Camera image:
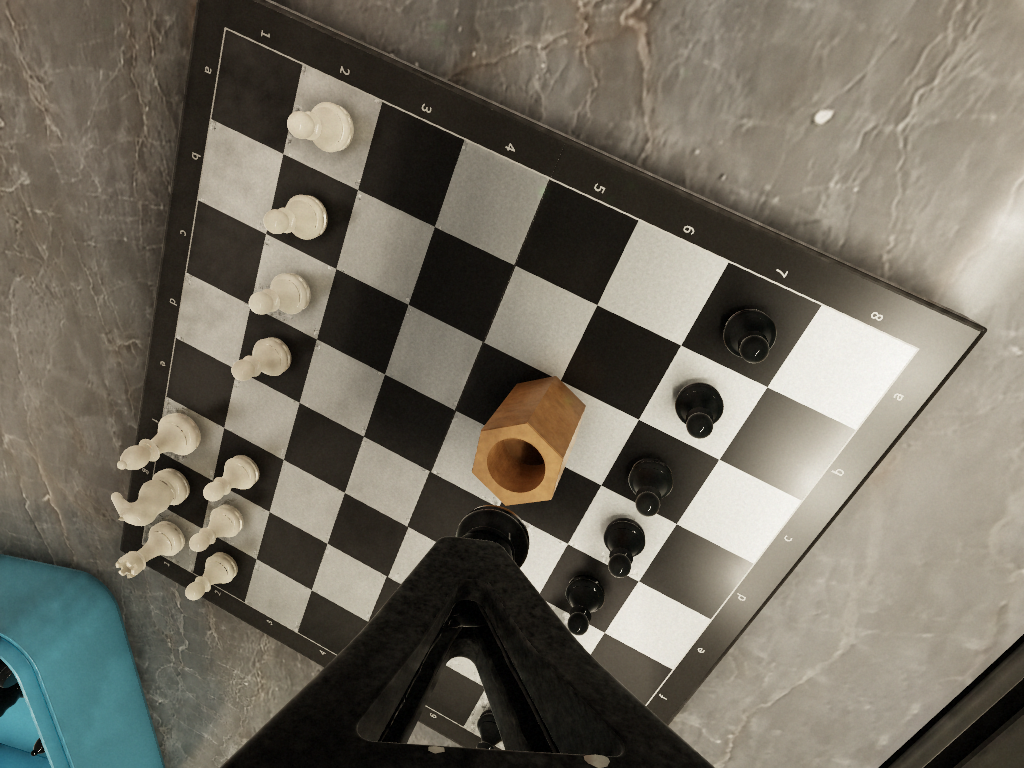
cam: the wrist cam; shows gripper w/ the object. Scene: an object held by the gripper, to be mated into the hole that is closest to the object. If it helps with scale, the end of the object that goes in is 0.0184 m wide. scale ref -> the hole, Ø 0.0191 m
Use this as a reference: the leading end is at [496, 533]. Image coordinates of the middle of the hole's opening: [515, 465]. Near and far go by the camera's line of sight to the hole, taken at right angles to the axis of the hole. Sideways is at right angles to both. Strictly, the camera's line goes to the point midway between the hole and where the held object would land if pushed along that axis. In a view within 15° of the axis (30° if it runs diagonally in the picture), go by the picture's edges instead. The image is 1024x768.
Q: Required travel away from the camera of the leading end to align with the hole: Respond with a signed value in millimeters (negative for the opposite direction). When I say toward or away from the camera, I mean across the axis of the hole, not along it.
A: +4.6
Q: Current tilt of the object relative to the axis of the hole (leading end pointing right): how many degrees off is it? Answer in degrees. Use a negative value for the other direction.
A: -1
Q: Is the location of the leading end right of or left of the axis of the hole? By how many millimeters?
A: 4.3 mm right
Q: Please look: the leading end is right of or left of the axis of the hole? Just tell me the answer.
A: right
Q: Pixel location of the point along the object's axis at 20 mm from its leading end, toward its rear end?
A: [471, 584]
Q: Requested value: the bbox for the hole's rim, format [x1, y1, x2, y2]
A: [487, 438, 545, 492]
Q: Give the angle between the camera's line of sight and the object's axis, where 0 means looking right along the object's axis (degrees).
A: 38
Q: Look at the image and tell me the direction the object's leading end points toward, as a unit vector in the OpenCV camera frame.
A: [0.26, -0.35, 0.90]
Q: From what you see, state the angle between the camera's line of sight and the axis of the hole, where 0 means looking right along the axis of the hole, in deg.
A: 32
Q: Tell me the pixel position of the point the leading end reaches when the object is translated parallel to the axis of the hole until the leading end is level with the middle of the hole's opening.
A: [534, 461]
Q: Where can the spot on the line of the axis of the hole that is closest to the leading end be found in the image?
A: [474, 537]
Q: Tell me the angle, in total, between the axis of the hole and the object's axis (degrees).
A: 1
